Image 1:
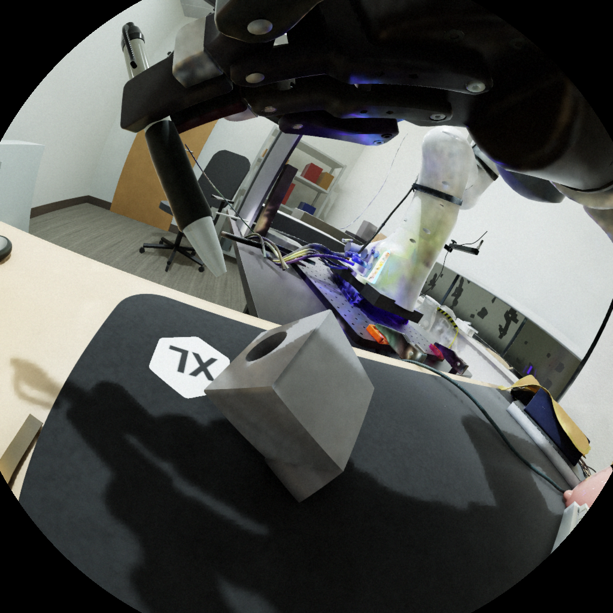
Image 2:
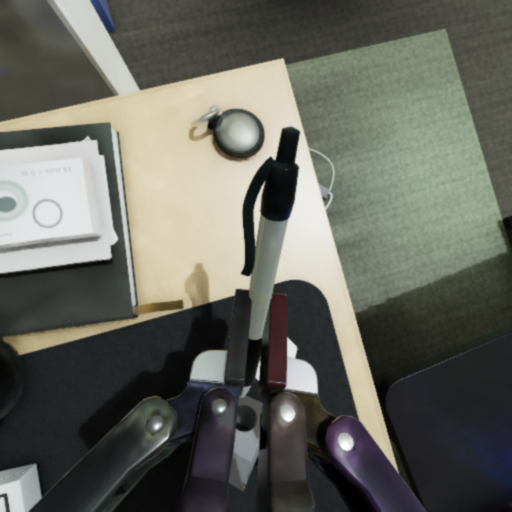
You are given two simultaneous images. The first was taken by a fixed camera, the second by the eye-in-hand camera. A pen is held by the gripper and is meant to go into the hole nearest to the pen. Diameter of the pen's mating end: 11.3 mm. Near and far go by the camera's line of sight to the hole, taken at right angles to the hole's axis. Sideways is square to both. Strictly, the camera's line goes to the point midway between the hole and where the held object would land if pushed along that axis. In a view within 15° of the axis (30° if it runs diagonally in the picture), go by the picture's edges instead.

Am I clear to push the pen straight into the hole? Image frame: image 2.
Not yet. Tilt the pen's back end 5° further from the camera, pivoting on its leading end. Move the pen 4 mm to the right and 3 mm further from the camera. Then push it straight in.
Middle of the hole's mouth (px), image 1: (265, 345)
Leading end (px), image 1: (221, 274)
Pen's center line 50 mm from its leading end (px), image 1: (163, 141)
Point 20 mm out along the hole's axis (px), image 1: (232, 295)
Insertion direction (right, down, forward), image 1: [0.50, 0.84, 0.23]
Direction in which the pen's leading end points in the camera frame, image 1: [0.42, 0.87, 0.26]
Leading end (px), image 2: (241, 394)
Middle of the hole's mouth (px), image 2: (244, 417)
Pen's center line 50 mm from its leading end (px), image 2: (252, 338)
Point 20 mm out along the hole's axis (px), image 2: (248, 398)
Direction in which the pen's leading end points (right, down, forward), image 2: [-0.13, 0.81, 0.57]
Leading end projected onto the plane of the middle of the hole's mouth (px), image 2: (236, 421)
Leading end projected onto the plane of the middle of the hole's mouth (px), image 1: (269, 349)
